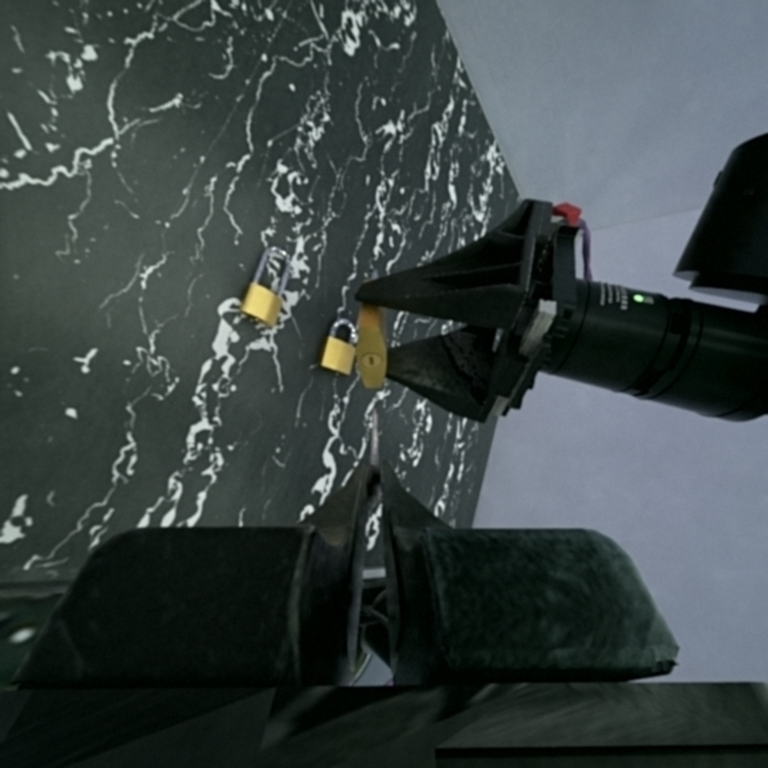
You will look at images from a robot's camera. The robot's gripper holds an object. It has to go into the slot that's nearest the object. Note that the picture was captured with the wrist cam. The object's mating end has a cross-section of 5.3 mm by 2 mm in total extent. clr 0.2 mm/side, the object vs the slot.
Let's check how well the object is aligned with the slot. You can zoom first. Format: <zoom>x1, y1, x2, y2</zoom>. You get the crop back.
<zoom>260, 340, 460, 540</zoom>
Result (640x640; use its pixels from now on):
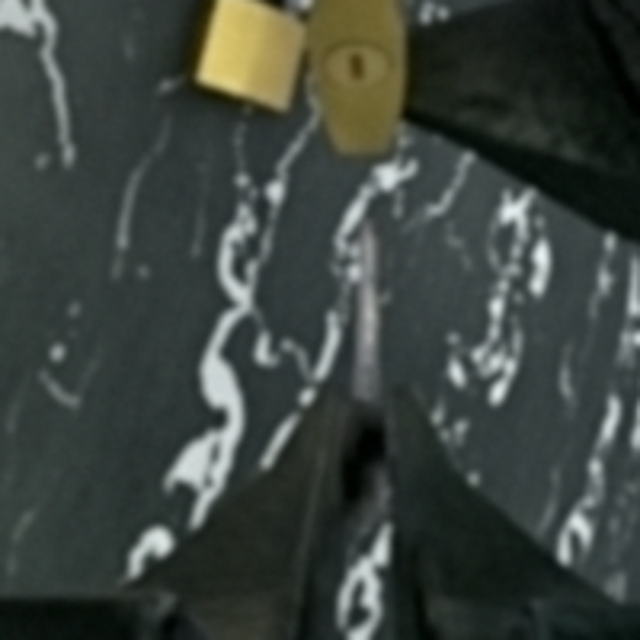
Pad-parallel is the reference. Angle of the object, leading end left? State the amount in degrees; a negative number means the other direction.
-1
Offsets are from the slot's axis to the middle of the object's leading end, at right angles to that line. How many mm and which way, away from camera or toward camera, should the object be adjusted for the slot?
2.4 mm away from the camera.
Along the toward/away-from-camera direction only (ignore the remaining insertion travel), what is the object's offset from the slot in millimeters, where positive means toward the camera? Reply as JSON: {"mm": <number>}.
{"mm": 2.4}
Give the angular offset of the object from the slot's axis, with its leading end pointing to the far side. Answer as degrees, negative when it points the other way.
-22
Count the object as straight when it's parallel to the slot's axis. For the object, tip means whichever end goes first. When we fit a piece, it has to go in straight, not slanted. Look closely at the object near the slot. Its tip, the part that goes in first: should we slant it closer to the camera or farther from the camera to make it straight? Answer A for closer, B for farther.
B
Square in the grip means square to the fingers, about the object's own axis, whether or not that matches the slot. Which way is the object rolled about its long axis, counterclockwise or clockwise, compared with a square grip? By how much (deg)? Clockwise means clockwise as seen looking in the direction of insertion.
Can't tell exactly from this view: probably between 4 degrees counterclockwise and 39 degrees counterclockwise. I'd look again from closer, or from another side.
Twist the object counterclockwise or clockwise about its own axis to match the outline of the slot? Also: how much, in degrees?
Unclear from this view: probably between 31 degrees clockwise and 4 degrees counterclockwise. I'd look again from closer, or from another side.
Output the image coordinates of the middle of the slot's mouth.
[356, 66]
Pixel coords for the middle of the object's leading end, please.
[369, 220]
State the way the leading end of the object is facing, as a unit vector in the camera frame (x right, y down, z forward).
[0.01, -0.96, 0.28]
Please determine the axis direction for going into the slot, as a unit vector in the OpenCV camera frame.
[0.01, -0.79, 0.62]
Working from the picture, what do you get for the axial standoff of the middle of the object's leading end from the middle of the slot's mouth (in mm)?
32.3 mm
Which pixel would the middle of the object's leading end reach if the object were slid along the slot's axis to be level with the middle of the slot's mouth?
[373, 57]
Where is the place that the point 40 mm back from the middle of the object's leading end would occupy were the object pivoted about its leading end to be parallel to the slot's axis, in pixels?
[361, 497]
